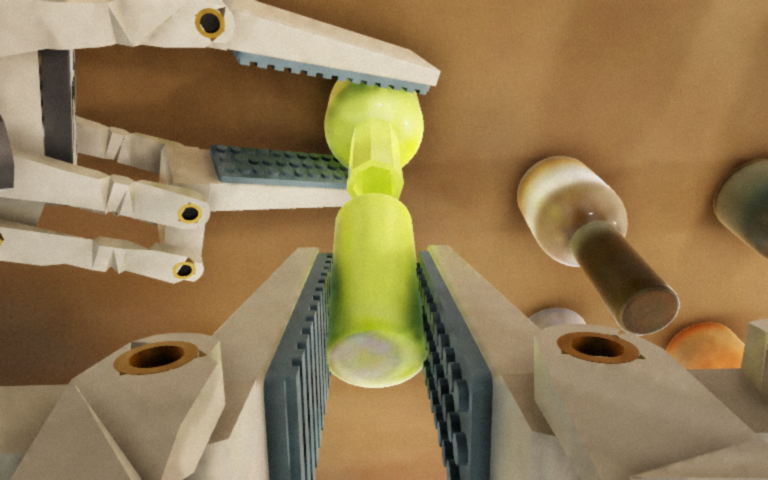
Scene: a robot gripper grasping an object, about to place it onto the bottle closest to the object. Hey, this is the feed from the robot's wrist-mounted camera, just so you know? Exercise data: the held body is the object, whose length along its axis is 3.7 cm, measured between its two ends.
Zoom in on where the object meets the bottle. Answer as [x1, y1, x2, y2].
[200, 70, 500, 370]
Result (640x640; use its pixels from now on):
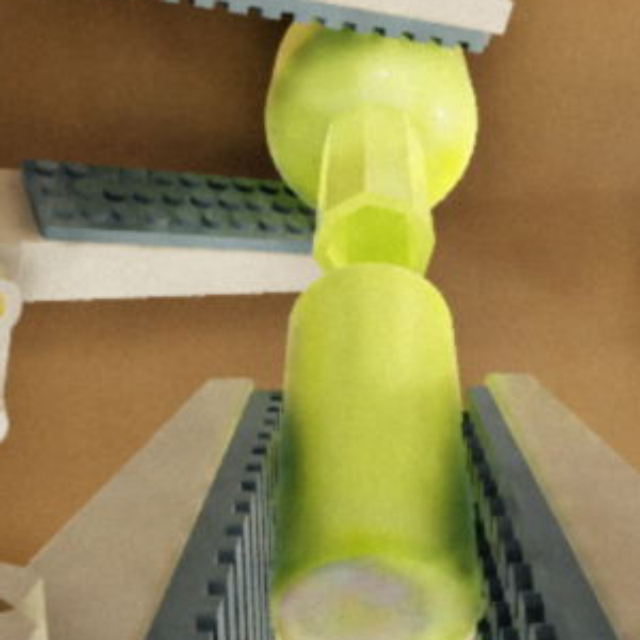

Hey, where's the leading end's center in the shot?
x=370, y=325

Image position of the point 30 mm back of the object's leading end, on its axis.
x=373, y=552

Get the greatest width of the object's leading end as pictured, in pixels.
162 px

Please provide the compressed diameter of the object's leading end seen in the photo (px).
126 px

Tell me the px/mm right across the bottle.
9.5

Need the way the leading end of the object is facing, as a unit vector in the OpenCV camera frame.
[-0.03, -0.65, 0.76]

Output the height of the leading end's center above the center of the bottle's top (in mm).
6.4 mm

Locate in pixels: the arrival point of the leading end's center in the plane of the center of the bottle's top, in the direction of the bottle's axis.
x=369, y=298

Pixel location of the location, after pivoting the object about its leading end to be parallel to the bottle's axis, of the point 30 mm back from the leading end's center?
x=374, y=500

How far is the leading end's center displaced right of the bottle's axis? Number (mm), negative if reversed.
-0.5

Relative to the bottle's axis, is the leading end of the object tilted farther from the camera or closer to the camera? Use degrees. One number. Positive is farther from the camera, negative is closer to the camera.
-10.8

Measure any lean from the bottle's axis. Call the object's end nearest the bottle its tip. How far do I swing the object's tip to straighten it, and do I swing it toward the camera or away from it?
10.8°, away from the camera

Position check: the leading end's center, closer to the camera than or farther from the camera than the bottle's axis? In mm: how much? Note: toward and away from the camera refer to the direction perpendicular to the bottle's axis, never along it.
farther, 5.8 mm

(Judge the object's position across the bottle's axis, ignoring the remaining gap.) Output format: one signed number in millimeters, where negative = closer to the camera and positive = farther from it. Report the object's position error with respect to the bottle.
5.8

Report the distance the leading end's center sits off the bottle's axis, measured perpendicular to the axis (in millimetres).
5.8 mm
